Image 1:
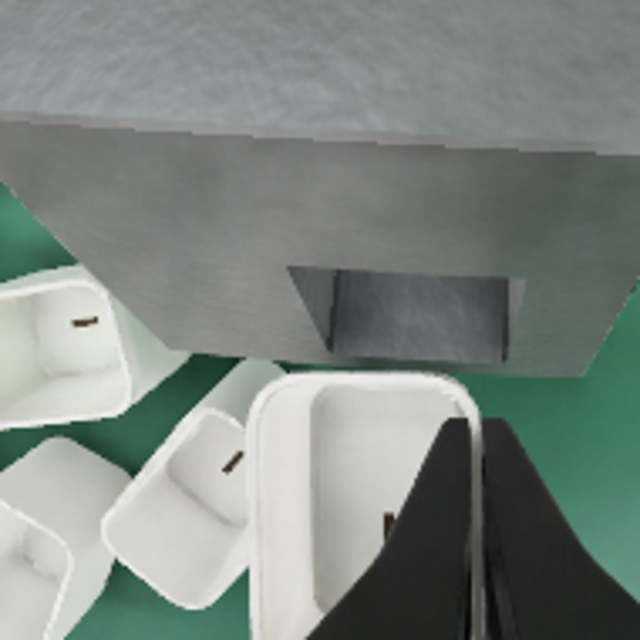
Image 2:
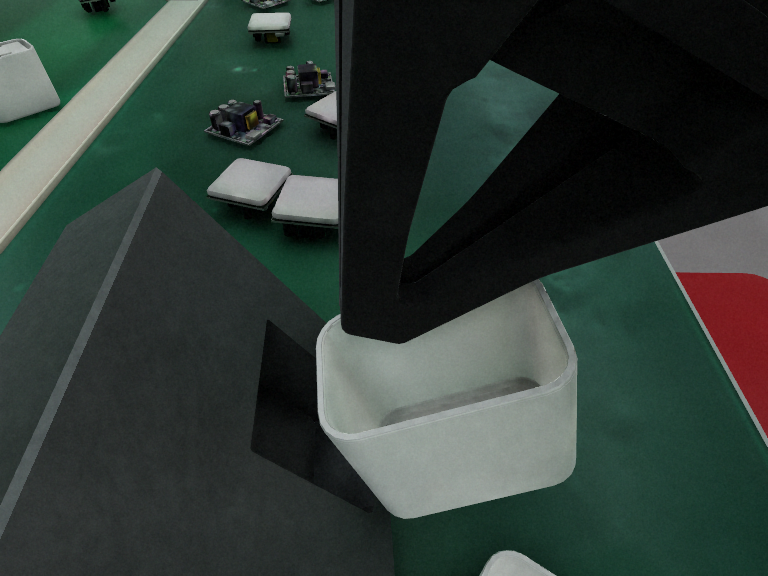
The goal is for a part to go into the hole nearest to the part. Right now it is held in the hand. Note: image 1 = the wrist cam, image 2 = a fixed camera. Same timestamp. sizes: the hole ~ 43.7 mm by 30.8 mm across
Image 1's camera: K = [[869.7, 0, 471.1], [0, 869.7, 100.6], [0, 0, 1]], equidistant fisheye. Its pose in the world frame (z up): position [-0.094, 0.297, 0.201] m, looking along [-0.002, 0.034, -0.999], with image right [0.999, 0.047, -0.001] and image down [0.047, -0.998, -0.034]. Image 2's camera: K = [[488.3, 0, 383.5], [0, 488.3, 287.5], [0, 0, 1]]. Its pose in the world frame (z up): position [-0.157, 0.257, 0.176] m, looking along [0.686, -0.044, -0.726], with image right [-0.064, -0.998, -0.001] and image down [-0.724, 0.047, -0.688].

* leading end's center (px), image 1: (377, 372)
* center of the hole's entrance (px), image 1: (412, 323)
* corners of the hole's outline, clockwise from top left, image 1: (285, 265), (527, 278), (506, 364), (328, 354)
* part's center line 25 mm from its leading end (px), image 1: (379, 539)
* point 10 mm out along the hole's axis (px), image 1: (407, 388)
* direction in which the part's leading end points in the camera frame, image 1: [-0.02, -0.95, 0.30]
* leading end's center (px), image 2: (351, 428)
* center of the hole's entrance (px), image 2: (322, 420)
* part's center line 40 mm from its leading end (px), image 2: (533, 381)
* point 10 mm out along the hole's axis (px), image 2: (359, 407)
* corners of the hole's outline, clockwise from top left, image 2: (267, 318), (368, 401), (374, 516), (249, 450)
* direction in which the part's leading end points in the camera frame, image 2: [-0.95, 0.28, 0.11]
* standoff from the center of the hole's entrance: 7.9 mm
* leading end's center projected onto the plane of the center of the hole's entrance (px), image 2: (321, 438)
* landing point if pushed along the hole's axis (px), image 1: (381, 321)
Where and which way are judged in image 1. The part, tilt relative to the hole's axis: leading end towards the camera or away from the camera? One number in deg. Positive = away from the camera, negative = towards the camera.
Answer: -13.6
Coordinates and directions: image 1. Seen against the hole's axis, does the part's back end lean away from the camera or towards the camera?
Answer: away
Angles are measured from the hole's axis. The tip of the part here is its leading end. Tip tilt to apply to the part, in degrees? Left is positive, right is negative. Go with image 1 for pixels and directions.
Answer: -4.6°
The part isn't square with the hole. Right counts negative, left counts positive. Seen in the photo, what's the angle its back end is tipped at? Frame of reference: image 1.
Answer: -4.6°
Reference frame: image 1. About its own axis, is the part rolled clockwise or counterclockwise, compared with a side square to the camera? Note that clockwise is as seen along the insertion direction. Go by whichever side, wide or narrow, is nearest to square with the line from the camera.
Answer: counterclockwise
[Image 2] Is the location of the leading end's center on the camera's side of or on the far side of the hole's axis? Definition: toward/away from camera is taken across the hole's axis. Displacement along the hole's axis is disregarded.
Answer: camera's side
